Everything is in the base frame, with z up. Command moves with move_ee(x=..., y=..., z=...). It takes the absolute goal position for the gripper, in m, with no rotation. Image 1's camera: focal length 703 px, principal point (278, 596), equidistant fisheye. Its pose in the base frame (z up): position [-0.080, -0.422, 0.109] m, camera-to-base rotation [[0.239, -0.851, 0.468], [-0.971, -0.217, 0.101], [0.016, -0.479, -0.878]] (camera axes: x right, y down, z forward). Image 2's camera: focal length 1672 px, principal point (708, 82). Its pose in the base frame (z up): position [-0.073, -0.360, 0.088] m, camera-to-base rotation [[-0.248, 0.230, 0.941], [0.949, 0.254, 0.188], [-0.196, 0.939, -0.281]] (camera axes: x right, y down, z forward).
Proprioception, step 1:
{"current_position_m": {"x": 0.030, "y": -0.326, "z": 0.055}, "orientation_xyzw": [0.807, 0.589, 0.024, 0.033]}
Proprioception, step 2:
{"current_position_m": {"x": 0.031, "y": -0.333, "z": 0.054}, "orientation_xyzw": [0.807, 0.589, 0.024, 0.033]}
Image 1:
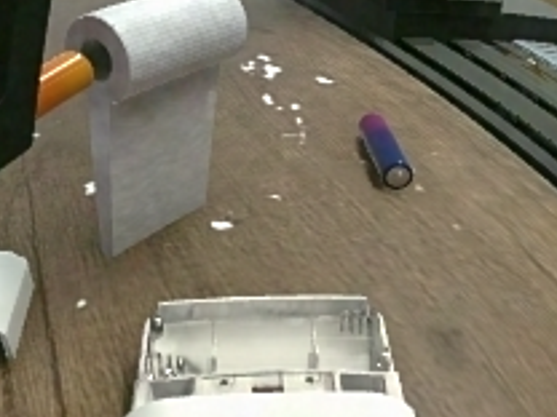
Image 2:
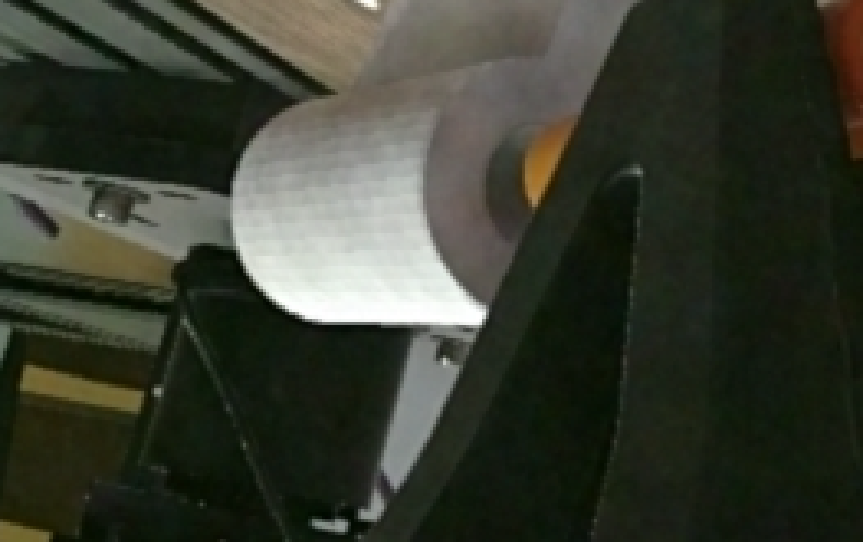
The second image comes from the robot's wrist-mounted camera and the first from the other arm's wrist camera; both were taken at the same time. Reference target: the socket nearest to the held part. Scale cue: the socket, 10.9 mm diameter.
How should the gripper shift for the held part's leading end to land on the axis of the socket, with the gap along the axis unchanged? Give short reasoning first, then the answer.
Now at {"x": 0.031, "y": -0.333, "z": 0.054}
Move by {"x": 0.000, "y": 0.000, "z": 0.001}
x: 0.031 + 0.000 = 0.031
y: -0.333 + 0.000 = -0.333
z: 0.054 + 0.001 = 0.055
So: move_ee(x=0.031, y=-0.333, z=0.055)
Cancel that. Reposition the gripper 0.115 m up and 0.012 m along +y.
move_ee(x=0.031, y=-0.321, z=0.169)
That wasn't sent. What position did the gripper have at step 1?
{"x": 0.030, "y": -0.326, "z": 0.055}
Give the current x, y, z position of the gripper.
{"x": 0.031, "y": -0.333, "z": 0.054}
